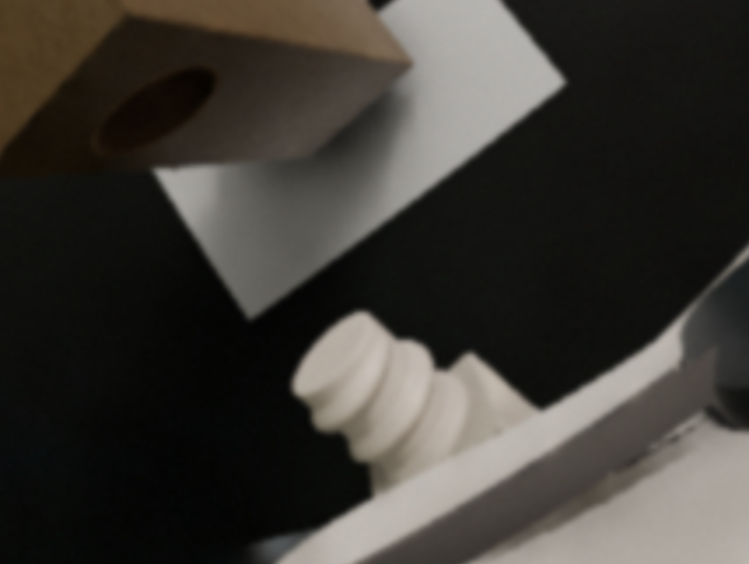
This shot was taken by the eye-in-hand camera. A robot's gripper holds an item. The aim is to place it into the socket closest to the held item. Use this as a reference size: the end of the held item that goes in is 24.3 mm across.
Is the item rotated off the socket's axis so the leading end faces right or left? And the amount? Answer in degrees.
12.9° left
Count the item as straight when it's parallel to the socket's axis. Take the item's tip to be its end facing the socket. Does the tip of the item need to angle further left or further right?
Further right
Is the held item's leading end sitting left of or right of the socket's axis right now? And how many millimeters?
2.1 mm right
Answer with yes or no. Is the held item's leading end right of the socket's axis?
yes
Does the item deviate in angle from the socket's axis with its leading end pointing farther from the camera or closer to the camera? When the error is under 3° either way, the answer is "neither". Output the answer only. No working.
closer
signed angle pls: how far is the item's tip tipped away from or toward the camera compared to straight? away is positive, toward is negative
-22.2°
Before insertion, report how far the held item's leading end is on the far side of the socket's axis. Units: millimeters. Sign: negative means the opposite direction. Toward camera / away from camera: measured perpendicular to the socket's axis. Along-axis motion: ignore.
1.2
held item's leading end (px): [330, 352]
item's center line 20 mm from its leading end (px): [406, 417]
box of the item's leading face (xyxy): [291, 311, 369, 394]
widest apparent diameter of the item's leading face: 109 px
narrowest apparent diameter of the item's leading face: 37 px
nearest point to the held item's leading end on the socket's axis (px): [320, 358]
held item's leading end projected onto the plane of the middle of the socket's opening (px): [167, 108]
